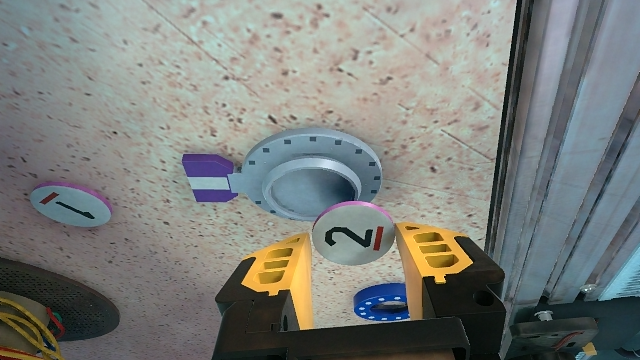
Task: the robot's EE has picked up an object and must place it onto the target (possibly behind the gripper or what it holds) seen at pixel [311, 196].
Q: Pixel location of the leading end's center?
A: [353, 232]
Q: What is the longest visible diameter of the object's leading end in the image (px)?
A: 82
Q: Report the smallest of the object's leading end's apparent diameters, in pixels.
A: 60
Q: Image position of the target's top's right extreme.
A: [359, 194]
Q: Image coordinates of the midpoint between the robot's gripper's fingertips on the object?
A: [353, 235]
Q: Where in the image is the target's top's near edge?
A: [308, 165]
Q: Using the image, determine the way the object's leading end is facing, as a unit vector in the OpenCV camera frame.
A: [0.01, -0.58, 0.81]
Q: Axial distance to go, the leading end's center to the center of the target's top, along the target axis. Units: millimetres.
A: 16 mm
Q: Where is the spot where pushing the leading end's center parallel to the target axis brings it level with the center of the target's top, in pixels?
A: [351, 204]
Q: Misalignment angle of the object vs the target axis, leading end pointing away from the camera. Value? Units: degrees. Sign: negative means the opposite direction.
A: +16
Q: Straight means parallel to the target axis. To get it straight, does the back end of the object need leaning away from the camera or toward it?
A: Away from the camera
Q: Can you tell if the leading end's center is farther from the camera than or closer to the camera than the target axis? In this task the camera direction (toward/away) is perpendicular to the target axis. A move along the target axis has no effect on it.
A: farther
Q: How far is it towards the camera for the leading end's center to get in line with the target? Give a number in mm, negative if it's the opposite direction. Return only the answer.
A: +8
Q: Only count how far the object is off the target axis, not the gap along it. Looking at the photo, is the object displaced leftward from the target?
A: No
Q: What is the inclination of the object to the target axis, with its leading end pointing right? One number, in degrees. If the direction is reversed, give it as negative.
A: 0
